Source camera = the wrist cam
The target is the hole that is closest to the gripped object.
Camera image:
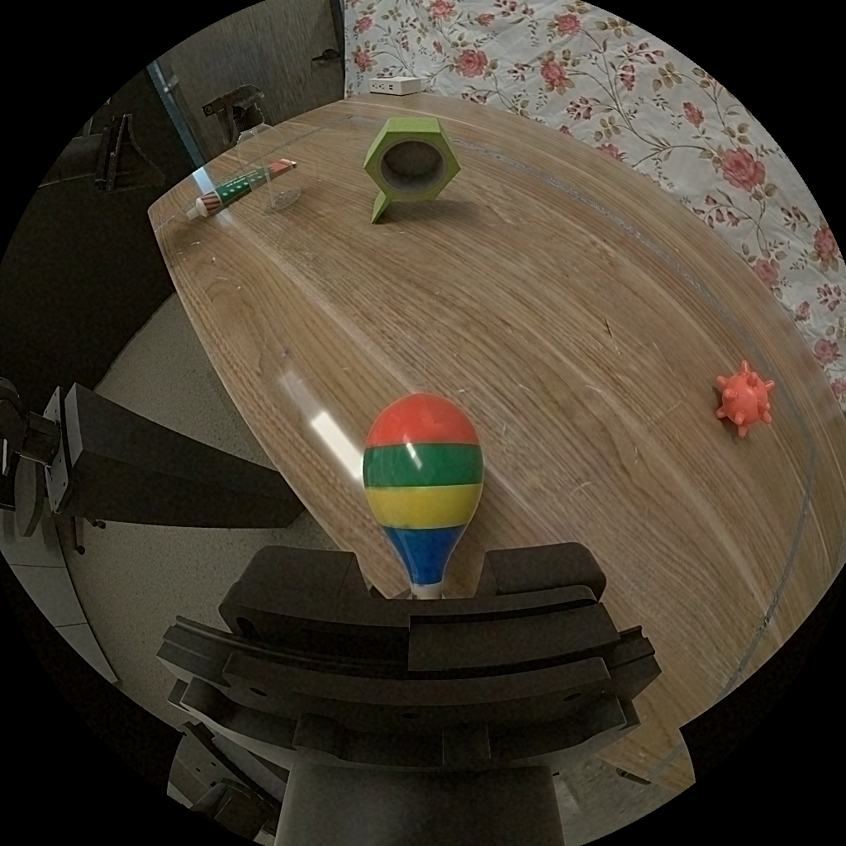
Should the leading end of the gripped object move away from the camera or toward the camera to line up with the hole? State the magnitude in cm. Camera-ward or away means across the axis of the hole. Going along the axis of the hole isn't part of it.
Toward, 0.5 cm

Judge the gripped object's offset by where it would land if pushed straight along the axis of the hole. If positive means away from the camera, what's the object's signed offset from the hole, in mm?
+5 mm

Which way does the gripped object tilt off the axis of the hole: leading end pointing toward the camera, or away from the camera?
Toward

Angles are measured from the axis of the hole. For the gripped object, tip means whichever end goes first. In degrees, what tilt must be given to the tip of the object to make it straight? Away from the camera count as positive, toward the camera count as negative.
+7°
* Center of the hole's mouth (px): (412, 167)
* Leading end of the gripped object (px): (421, 394)
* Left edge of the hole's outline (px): (380, 168)
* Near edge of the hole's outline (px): (411, 140)
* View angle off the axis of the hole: 26°
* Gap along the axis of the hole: 22.8 cm
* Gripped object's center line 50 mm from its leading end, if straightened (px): (423, 497)
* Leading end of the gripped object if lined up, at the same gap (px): (414, 390)
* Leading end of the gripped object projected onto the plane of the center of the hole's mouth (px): (416, 171)
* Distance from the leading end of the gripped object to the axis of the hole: 0.6 cm
